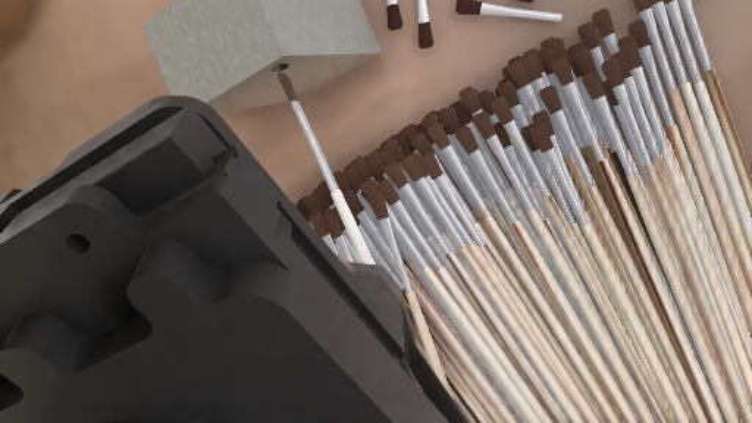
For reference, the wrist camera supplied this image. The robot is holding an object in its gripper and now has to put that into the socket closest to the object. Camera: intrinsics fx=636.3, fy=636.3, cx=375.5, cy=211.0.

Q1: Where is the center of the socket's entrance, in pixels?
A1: (280, 67)
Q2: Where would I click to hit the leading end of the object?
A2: (282, 73)
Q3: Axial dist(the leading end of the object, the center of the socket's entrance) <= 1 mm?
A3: No
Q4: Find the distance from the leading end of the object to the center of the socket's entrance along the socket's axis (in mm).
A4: 4.2 mm
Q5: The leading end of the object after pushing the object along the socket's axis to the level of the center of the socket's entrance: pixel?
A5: (276, 61)
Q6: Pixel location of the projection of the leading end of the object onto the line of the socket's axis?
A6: (285, 79)
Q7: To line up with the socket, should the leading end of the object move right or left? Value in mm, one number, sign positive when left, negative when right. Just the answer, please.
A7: -0.2
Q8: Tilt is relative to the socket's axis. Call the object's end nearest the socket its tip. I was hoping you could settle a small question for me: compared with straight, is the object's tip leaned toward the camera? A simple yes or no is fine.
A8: No
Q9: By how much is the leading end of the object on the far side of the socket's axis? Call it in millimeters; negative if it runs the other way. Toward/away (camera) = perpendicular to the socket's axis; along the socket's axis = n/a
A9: -10.0
